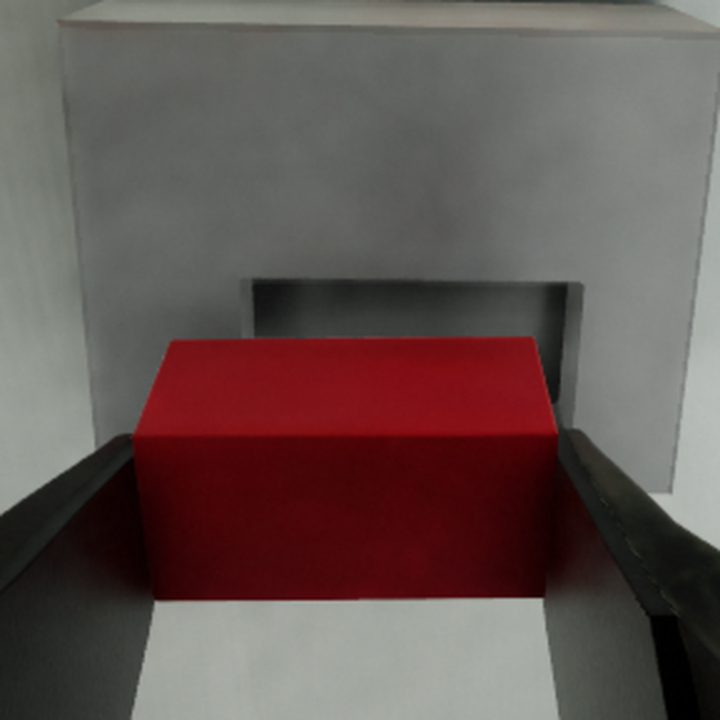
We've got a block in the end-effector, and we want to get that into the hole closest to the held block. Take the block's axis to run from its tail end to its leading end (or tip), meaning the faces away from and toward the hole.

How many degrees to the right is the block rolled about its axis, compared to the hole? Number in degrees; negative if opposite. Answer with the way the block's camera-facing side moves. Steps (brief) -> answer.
Across its leading end, its midline runs from (177, 415) to (531, 412)
Matched to the hole, that would run from (177, 411) to (530, 416)
So it's rolled about 1° to the left
Answer: -1

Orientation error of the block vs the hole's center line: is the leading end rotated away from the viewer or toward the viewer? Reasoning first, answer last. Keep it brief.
If it were straight, the block would be seen about 26° from end-on
It's seen about 31° from end-on
Its tail end leans 31 - 26 = 5° away from the viewer, so its leading end points toward the viewer
Answer: toward

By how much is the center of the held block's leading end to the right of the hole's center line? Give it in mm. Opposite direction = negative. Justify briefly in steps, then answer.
Leading end at (354, 413), hole at (410, 363)
Gap along the axis ≈ 19.4 mm
Pushed straight in, it lands at (358, 359)
Its miss has a component of 52.4 px to the left
Scale that way ≈ 6.33 px/mm
Offset = 52.4 / 6.33 = 8.3 mm
Answer: -8.3
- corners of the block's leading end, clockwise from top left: (168, 337), (535, 334), (527, 485), (185, 488)
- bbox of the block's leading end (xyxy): [168, 334, 535, 488]
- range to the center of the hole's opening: 17.6 cm
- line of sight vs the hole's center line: 24 deg
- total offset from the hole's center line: 8.3 mm
